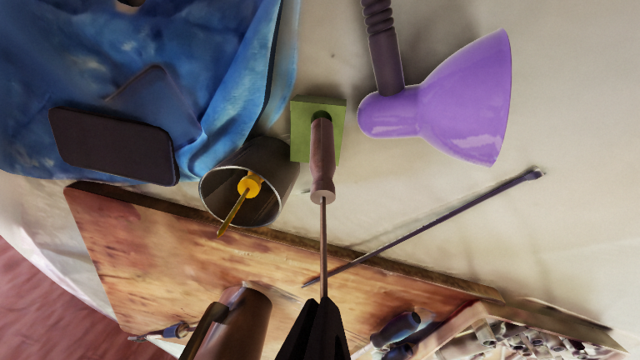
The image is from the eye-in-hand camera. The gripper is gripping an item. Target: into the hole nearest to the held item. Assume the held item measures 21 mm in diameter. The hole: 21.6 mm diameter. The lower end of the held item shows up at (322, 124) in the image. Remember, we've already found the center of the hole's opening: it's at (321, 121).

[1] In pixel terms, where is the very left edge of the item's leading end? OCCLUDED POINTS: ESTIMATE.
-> (313, 122)
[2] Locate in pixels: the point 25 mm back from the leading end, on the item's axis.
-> (322, 141)
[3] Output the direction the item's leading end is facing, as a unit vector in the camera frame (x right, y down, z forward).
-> [0.00, -0.75, 0.66]
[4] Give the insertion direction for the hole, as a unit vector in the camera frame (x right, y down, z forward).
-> [0.10, -0.51, 0.86]
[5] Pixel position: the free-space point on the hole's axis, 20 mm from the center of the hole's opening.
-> (319, 127)
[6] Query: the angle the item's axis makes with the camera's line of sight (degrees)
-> 35
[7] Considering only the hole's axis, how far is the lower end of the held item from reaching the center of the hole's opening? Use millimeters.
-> Unclear from this far: probably 0 to 17 mm. A closer look would settle it.
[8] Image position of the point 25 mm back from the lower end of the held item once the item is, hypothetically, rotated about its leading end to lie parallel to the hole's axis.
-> (319, 133)
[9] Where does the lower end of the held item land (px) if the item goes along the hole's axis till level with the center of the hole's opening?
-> (323, 121)
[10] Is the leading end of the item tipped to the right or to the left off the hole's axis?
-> left
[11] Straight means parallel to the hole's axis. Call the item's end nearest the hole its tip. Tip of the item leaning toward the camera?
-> Yes
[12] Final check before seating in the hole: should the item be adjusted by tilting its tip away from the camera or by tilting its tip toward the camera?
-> It should be adjusted by tilting its tip 16° away from the camera.
